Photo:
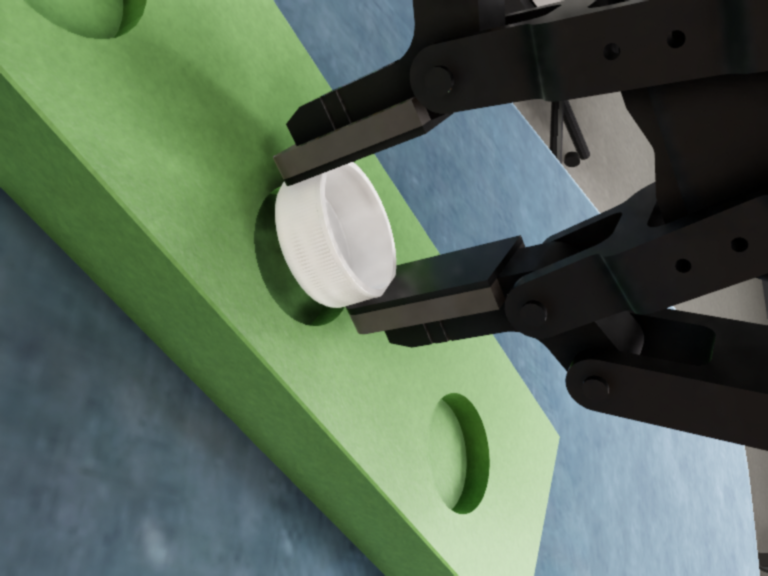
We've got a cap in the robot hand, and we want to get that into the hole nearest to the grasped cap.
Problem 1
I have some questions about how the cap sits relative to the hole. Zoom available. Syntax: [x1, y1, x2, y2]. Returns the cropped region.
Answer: [100, 130, 400, 430]
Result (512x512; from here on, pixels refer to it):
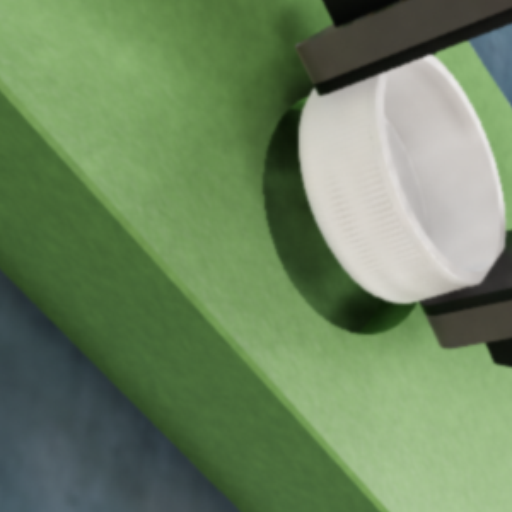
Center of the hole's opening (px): (353,213)
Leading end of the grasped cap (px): (361,193)
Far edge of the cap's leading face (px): (410,180)
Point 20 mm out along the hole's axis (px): (471,178)
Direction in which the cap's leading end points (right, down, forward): [-0.87, 0.27, 0.41]
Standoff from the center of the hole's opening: 3.0 mm
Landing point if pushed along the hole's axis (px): (344,198)
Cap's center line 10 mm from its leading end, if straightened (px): (419,175)
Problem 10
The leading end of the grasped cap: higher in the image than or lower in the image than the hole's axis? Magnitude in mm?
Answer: Higher, 2.2 mm
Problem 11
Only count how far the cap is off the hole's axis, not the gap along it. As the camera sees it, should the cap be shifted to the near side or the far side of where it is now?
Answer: the far side
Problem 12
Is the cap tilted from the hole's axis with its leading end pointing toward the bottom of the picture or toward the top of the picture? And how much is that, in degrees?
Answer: Down, 2.6°
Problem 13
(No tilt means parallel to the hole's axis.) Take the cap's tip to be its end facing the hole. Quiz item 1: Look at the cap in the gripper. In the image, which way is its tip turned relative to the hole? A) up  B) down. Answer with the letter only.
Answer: B
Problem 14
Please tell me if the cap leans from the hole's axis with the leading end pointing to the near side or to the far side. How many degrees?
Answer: Near side, 10.8°
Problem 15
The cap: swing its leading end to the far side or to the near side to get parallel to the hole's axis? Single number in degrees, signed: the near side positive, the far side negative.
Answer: -10.8
